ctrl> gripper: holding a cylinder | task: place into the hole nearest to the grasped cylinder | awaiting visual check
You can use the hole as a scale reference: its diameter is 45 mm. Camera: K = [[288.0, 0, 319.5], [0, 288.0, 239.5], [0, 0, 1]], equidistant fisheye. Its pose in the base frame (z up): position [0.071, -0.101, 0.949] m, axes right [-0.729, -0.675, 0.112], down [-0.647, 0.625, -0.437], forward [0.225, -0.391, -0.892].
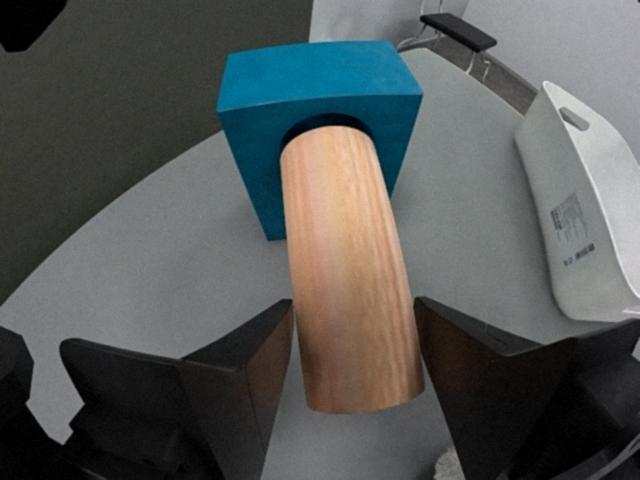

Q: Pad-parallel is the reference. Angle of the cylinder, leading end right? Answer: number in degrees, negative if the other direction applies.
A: -8
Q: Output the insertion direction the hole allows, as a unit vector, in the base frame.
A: [0.76, -0.64, 0.00]
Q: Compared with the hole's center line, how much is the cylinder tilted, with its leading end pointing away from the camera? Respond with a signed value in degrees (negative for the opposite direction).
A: -5
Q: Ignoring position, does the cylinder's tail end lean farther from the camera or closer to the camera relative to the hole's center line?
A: farther
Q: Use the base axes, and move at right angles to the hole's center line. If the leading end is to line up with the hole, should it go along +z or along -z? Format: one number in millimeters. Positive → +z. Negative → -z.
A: +0.3
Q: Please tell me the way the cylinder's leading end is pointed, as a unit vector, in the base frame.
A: [0.77, -0.63, 0.09]
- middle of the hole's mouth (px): [327, 150]
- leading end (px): [327, 157]
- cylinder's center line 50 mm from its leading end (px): [346, 263]
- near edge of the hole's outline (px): [320, 114]
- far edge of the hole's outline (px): [332, 178]
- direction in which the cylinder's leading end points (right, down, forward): [-0.13, -0.93, 0.34]
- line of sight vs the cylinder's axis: 54 degrees
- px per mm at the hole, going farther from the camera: 1.4
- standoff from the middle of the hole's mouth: 4.6 mm
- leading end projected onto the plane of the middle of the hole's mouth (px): [326, 150]
